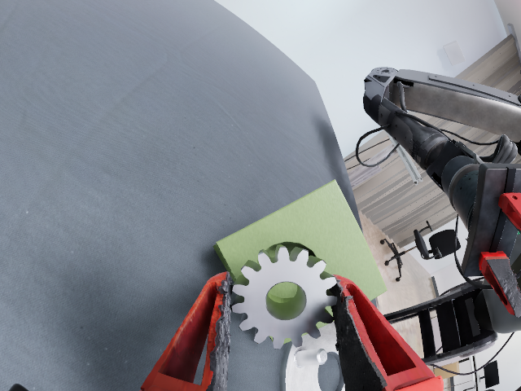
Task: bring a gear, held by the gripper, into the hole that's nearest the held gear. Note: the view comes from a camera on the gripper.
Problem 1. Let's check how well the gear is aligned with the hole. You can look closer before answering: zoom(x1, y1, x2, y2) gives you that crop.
zoom(210, 180, 360, 330)
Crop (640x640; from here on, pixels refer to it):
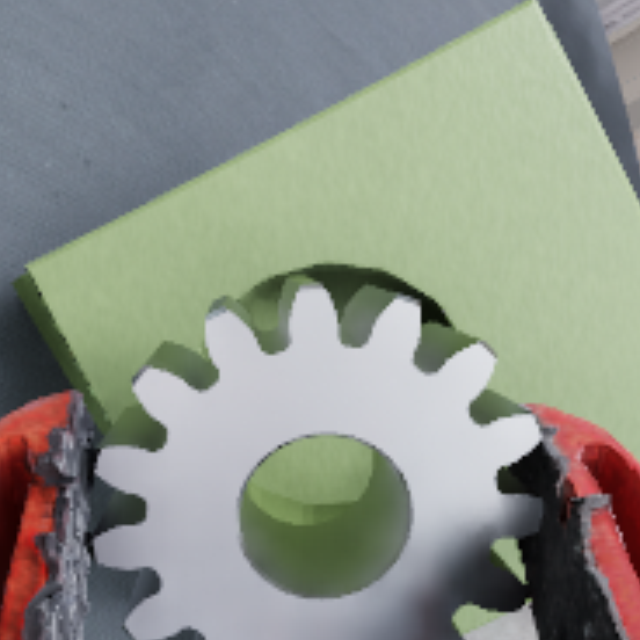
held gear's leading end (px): (306, 460)
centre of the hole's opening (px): (332, 406)
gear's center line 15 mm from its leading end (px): (316, 491)
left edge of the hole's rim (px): (186, 414)
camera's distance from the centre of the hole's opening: 15.4 cm
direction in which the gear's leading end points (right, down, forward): [0.02, 0.18, 0.98]
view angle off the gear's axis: 13°
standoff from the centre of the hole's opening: 36.3 mm
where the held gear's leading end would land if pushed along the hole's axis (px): (306, 381)
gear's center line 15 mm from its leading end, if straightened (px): (306, 508)

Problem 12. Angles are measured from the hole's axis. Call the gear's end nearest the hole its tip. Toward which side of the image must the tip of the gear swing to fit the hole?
Right

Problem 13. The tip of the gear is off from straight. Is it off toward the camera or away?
away

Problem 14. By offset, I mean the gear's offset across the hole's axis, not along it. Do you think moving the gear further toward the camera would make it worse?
Yes

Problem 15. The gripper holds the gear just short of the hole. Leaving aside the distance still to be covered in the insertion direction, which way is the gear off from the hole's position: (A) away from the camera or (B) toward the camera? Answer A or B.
B
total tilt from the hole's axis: 8°
